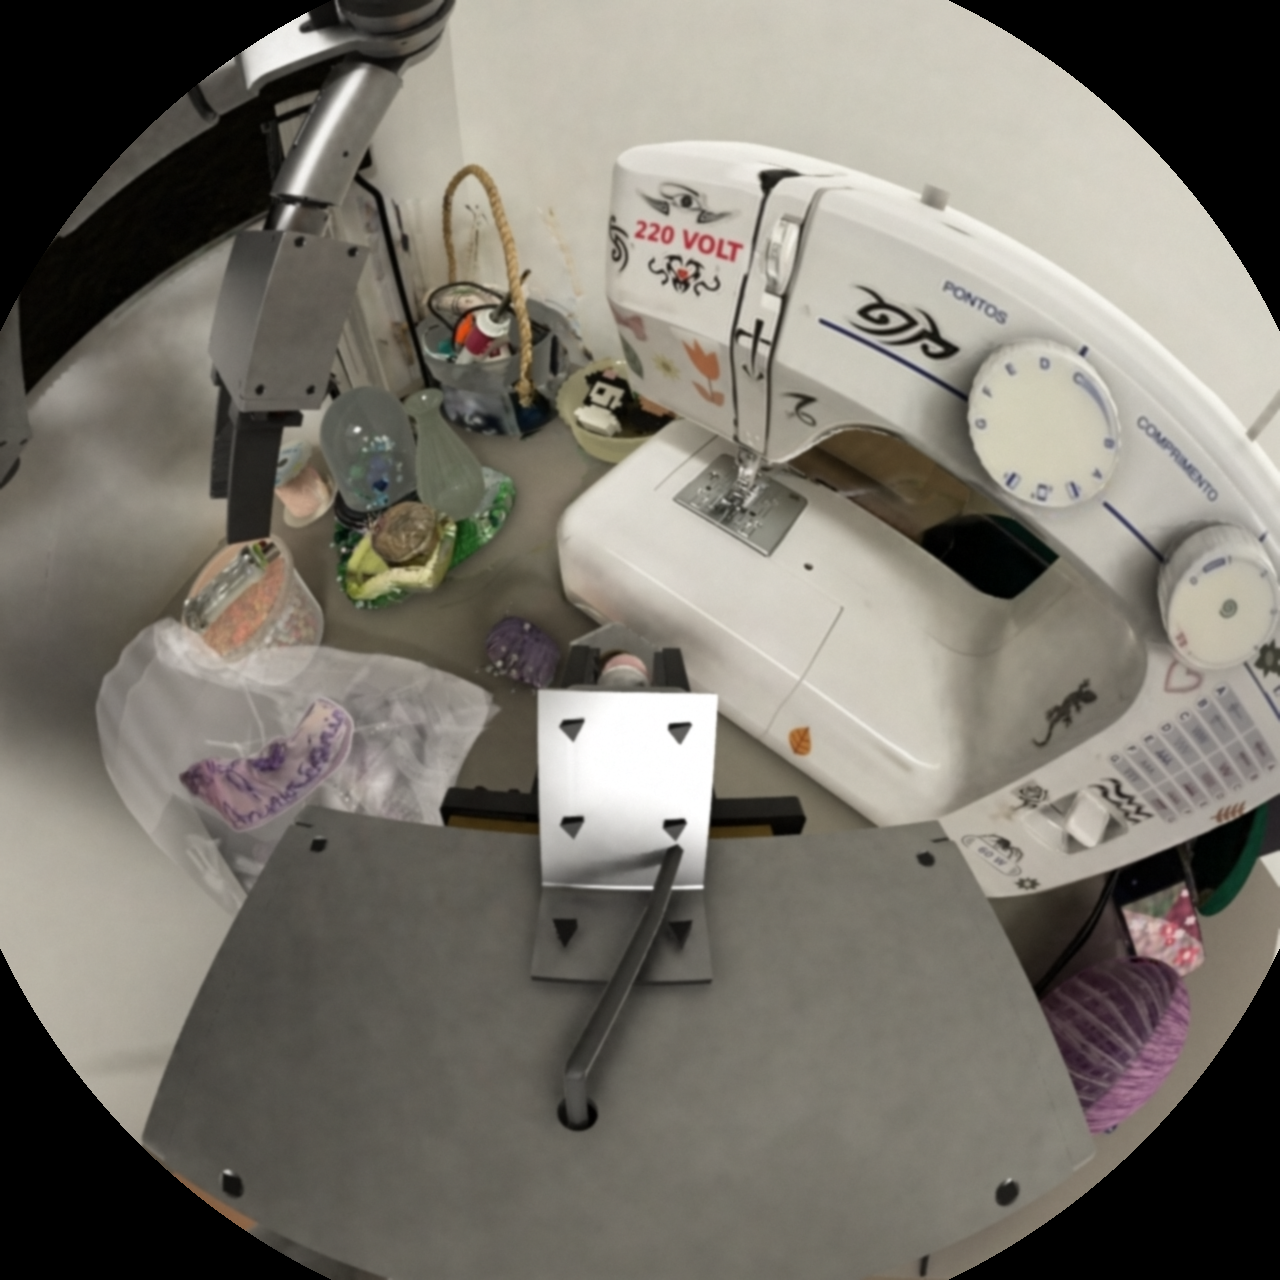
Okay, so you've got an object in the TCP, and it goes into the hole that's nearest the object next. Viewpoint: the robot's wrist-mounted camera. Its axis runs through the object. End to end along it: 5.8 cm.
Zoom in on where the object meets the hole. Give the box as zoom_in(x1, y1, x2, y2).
zoom_in(570, 620, 670, 720)
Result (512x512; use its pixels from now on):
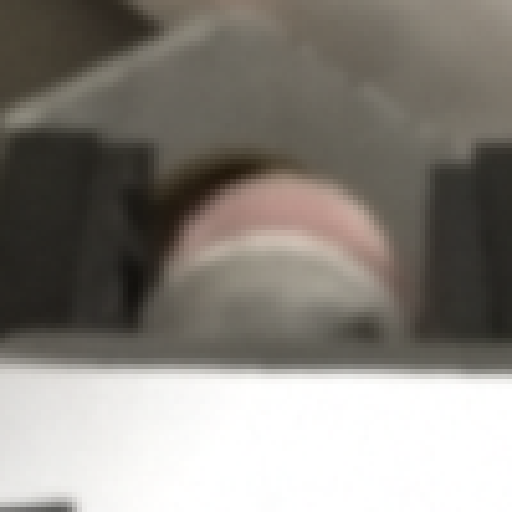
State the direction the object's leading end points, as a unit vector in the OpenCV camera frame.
[-0.03, -0.04, 1.00]
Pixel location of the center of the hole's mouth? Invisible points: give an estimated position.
[236, 278]
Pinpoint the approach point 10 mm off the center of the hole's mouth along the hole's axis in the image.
[249, 288]
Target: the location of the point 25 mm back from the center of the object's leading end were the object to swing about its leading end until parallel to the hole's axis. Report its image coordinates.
[323, 326]
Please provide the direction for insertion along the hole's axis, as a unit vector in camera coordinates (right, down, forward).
[-0.18, -0.03, 0.98]
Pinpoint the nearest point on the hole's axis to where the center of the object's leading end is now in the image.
[277, 310]
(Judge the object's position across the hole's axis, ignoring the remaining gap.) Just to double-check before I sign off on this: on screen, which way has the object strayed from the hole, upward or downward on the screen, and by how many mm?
Upward, 1.5 mm
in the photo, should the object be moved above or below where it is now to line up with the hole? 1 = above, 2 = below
2
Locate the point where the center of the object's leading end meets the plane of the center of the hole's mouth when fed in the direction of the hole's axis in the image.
[237, 263]
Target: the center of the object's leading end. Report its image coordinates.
[278, 293]
